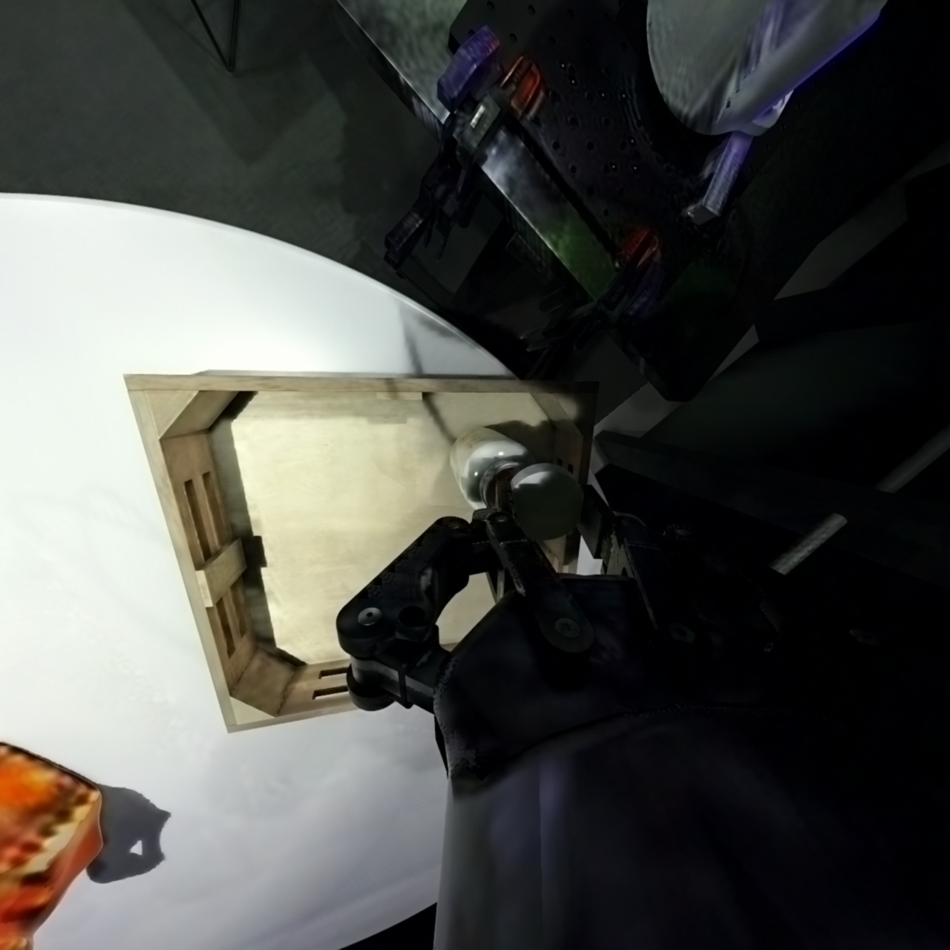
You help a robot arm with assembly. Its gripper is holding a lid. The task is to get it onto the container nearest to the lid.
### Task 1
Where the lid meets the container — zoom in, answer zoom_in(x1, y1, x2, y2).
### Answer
zoom_in(450, 410, 590, 550)
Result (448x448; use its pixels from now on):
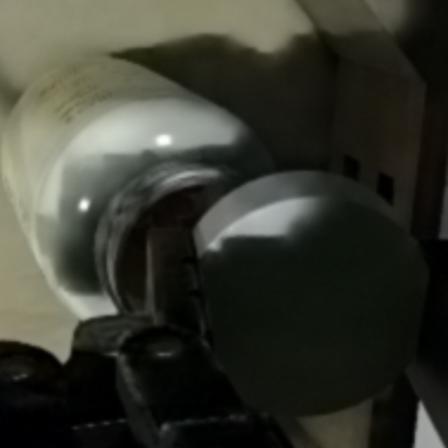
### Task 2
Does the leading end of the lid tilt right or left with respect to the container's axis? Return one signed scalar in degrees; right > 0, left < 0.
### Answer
13
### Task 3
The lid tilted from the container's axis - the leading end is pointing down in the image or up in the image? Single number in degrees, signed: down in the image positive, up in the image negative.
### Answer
-5
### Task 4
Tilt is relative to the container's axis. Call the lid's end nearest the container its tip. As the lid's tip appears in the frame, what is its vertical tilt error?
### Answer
Tip tilted up
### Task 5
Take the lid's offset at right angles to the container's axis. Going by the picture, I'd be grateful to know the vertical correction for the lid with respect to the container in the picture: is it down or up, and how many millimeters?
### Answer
Down, 5.6 mm
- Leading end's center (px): x=295, y=281
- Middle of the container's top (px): x=199, y=262
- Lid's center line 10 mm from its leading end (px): x=306, y=309
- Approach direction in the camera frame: [-0.20, -0.28, 0.94]
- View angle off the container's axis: 27°
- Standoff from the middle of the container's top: 27.2 mm
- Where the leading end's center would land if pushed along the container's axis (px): x=238, y=232
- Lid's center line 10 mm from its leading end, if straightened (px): x=320, y=303
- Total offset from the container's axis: 9.6 mm
